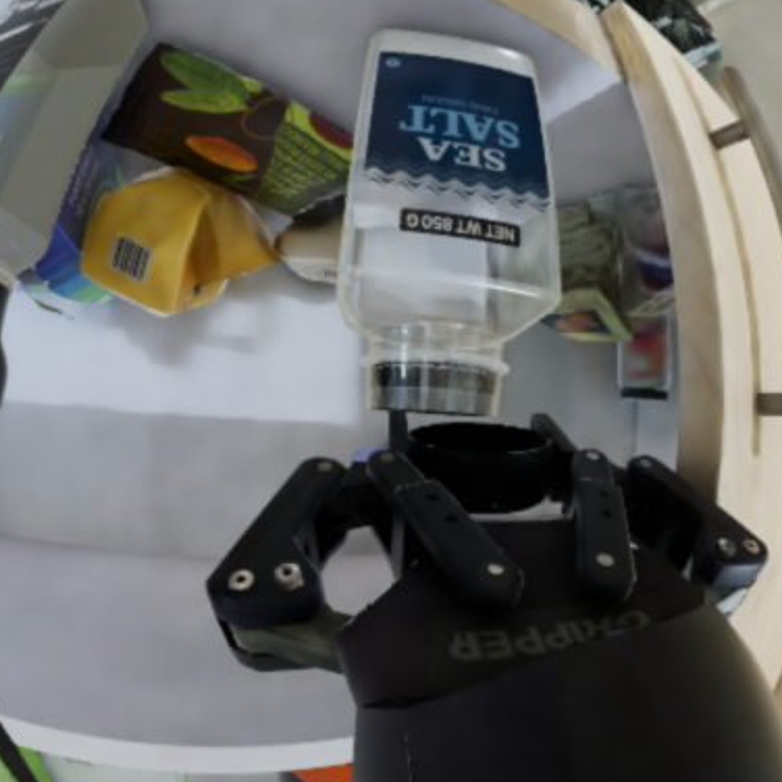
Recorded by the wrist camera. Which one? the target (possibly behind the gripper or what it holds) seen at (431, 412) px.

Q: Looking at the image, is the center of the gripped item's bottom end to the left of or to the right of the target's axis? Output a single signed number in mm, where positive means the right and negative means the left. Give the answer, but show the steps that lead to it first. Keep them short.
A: Leading end at (479, 435), target at (431, 412)
Gap along the axis ≈ 7.2 mm
Pushed straight on, it lands at (480, 415)
Its miss has a component of 49.3 px to the right
Scale that way ≈ 2.69 px/mm
Offset = 49.3 / 2.69 = 18.3 mm
=> 18.3
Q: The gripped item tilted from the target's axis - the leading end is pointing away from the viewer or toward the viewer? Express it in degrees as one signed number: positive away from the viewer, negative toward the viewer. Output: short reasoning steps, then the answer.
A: If it were straight, the gripped item would be seen about 91° from end-on
It's seen about 102° from end-on
Its tail end leans 102 - 91 = 11° away from the viewer, so its leading end points toward the viewer
=> -11
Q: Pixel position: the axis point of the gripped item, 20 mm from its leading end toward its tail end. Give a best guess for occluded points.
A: (476, 486)
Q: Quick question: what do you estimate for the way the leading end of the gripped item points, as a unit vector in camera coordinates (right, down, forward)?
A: [0.01, -0.99, -0.16]
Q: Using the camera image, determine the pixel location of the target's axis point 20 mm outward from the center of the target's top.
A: (427, 466)
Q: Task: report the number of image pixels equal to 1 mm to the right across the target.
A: 2.7
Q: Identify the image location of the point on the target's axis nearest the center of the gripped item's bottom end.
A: (430, 432)
